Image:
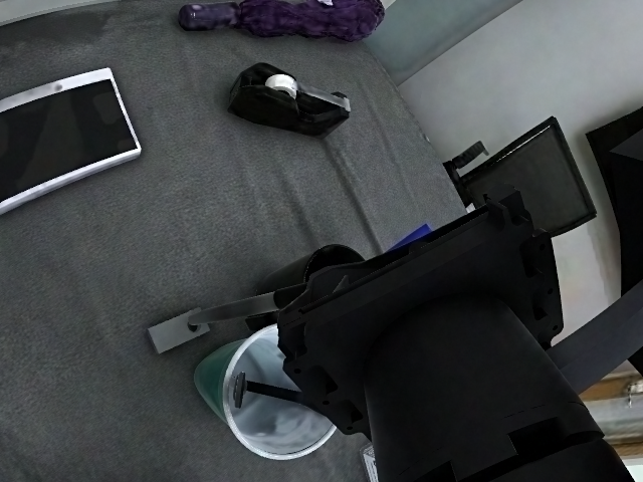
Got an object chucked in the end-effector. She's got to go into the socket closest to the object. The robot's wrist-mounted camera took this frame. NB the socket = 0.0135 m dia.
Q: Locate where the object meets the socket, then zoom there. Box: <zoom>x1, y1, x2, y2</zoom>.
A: <zoom>120, 270, 230, 380</zoom>
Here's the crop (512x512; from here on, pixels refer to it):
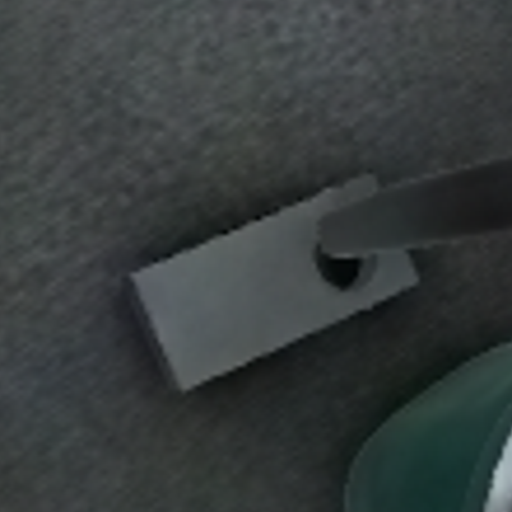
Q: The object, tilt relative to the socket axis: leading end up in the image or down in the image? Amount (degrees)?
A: 7° down
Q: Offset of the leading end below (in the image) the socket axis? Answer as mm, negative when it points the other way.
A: -2.8
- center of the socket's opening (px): (346, 255)
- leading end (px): (332, 235)
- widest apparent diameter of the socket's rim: 70 px
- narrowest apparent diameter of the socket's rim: 63 px
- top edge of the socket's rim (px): (348, 221)
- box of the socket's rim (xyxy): [314, 221, 378, 290]
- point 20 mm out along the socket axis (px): (371, 250)
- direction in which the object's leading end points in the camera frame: [-0.81, 0.31, 0.50]
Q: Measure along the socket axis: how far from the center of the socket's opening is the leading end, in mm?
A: Hard to tell when looking along the axis: roughly 0 to 25 mm. A side view would settle it.
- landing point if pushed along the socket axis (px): (320, 238)
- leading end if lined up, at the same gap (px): (359, 253)
